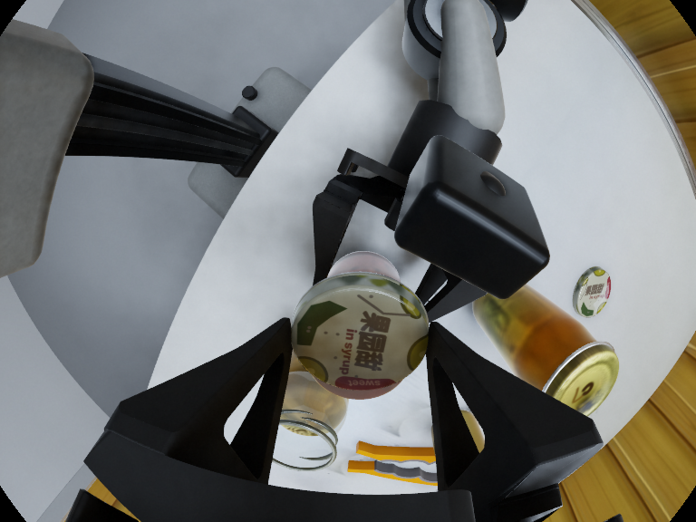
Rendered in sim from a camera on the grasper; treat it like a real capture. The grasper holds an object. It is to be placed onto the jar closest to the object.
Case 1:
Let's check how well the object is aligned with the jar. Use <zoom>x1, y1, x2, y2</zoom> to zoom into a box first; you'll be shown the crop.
<zoom>250, 130, 520, 400</zoom>
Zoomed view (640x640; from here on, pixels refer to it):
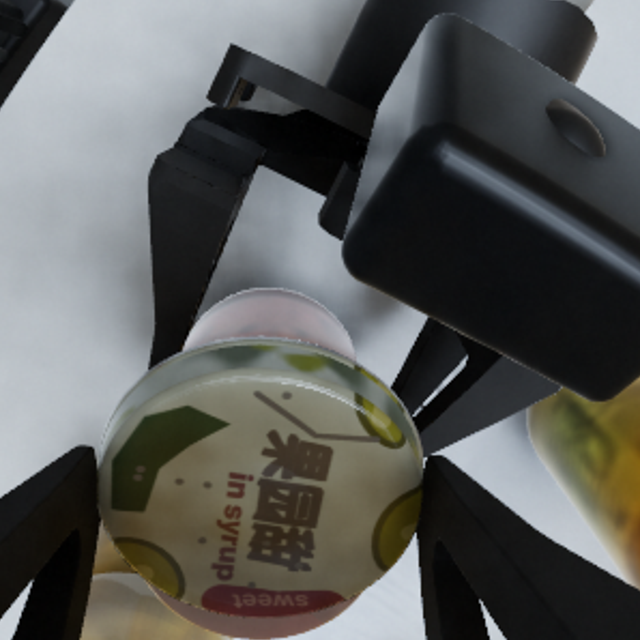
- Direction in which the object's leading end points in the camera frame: [0.06, -0.40, 0.91]
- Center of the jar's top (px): (255, 556)
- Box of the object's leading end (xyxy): [101, 333, 421, 590]
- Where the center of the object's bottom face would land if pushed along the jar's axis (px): (261, 458)
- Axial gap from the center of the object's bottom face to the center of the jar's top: 8.4 mm

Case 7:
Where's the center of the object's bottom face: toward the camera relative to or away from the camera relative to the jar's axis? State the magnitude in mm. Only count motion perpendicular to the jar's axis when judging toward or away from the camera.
23.2 mm toward

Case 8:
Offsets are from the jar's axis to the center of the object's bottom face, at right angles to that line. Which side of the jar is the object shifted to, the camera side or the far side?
The camera side, 23.2 mm.
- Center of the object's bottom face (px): (260, 480)
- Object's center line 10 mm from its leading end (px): (258, 516)
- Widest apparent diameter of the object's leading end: 322 px
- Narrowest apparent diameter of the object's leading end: 256 px

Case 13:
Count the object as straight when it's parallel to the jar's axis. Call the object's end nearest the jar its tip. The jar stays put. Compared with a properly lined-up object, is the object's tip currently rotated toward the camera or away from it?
The tip is rotated 9° toward the camera.
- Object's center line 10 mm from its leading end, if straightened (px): (258, 508)
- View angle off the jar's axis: 36 degrees
